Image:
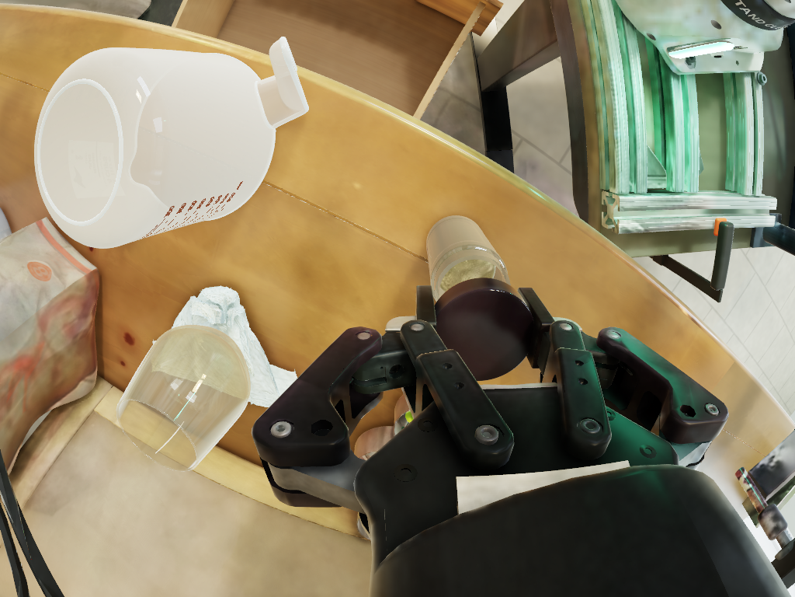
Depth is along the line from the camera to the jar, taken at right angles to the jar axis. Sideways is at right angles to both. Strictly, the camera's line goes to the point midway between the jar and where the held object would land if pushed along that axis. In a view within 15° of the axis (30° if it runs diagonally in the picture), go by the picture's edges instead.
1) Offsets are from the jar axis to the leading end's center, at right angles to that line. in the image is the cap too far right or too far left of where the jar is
too far left

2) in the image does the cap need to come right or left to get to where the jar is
right

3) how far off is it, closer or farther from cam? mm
farther, 3 mm

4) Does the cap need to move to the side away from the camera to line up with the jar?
No

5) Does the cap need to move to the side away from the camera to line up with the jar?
No
